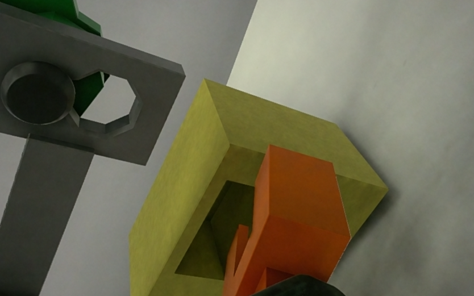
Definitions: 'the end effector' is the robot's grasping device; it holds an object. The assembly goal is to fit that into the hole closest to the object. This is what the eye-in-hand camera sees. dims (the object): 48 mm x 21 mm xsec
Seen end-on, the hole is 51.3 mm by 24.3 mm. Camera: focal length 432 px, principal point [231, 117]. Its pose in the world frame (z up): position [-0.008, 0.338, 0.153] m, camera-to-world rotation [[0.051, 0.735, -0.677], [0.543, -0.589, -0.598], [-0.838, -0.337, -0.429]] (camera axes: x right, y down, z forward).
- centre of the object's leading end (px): [276, 211]
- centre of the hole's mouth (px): [225, 234]
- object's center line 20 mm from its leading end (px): [277, 253]
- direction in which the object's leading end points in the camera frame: [0.08, -0.42, 0.90]
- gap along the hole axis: 20 mm
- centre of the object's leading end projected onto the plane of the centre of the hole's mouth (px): [259, 174]
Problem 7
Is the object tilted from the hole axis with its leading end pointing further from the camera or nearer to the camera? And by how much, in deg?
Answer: 10.9° further
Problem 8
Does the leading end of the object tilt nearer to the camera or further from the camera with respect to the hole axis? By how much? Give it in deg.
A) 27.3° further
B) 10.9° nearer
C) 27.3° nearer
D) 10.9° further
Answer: D
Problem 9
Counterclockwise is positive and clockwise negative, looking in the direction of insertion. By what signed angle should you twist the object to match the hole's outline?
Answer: -9.8°
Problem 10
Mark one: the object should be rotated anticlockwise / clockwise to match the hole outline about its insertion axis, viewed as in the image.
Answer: clockwise
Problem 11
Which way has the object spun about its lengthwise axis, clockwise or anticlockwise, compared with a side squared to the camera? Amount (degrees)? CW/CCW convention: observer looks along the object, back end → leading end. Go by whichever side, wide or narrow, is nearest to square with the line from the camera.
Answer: 19.5° clockwise
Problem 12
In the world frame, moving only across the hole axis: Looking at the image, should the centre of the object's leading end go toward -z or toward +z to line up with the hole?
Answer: -z
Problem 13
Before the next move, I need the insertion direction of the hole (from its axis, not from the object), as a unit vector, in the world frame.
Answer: [-0.95, -0.32, 0.00]
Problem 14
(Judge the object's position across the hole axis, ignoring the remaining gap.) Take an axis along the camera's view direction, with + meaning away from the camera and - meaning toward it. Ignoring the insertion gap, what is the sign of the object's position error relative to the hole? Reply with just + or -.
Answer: -
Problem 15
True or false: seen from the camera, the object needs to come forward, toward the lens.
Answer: False
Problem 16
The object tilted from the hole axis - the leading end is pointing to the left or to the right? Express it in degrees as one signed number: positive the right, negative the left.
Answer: +15.1
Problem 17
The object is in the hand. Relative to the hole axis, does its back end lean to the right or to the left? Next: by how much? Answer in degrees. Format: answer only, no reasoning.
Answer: 15.1° left
